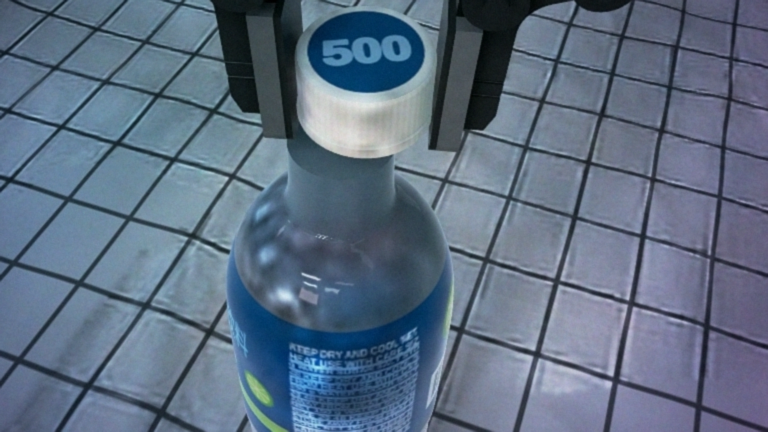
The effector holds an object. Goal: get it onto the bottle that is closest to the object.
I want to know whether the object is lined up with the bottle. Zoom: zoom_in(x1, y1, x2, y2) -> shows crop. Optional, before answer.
zoom_in(210, 0, 460, 250)
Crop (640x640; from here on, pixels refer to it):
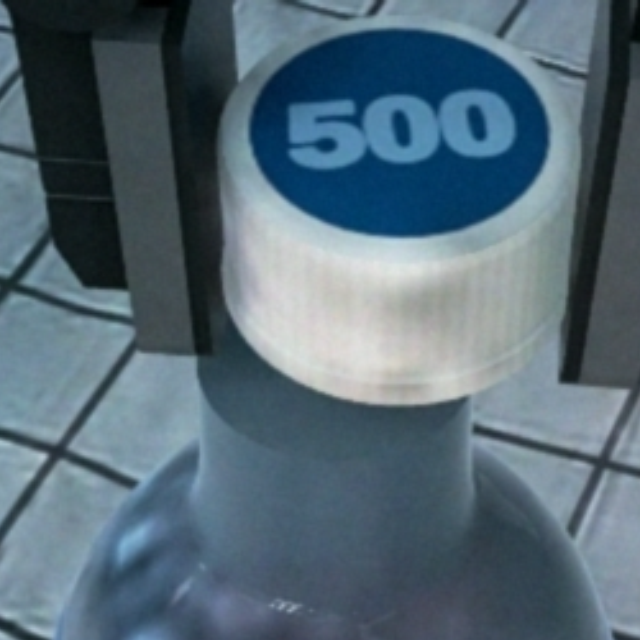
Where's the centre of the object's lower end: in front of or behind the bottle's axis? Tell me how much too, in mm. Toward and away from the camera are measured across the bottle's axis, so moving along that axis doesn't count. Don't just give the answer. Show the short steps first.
Leading end at (397, 271), bottle at (336, 361)
Gap along the axis ≈ 6.3 mm
Pushed straight on, it lands at (395, 324)
Its miss has a component of 37.9 px away from the viewer
Scale that way ≈ 7.43 px/mm
Offset = 37.9 / 7.43 = 5.1 mm
Answer: 5.1 mm behind
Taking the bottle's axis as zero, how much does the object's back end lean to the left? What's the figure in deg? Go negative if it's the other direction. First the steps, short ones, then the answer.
Leading end at (397, 271)
10 mm back along its center line: (398, 190)
If it were straight, that would be at (400, 181)
The difference has a component of 1.4 px to the left
At about 11.7 px/mm, that's 1.4 / 11.7 = 0.1 mm
Its back end leans asin(0.1 / 10) = 1° that way, so its leading end points to the right
Answer: 1
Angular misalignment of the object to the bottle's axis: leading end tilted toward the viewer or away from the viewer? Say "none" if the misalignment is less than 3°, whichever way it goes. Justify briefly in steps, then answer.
If it were straight, the object would be seen about 50° from end-on
It's seen about 43° from end-on
Its back end leans 50 - 43 = 7° toward the viewer, so its leading end points away from the viewer
Answer: away
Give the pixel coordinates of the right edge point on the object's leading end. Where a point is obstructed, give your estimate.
(571, 274)
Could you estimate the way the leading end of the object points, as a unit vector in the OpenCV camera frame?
[-0.03, 0.57, 0.82]
